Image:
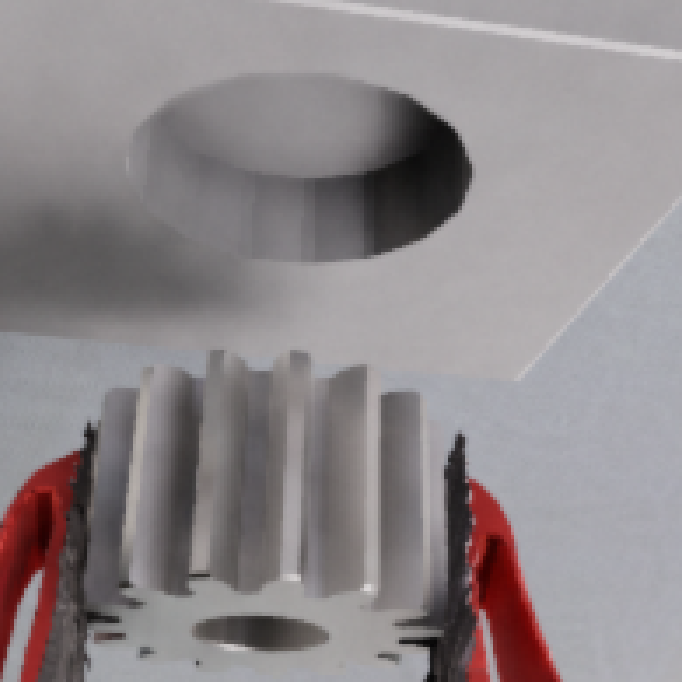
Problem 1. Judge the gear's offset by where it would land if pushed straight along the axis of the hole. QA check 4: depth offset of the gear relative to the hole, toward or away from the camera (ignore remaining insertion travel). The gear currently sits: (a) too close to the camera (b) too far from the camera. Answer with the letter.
b
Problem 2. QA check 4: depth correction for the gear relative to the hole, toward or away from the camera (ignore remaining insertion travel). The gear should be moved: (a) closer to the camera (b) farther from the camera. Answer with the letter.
a
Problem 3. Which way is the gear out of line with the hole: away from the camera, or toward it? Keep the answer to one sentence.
It is out of line away from the camera.
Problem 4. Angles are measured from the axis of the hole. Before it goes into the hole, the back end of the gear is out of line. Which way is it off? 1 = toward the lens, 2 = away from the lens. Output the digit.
1
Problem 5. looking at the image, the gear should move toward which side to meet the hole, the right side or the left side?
the right side
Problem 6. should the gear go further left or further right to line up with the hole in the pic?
further right
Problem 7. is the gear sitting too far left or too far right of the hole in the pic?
too far left
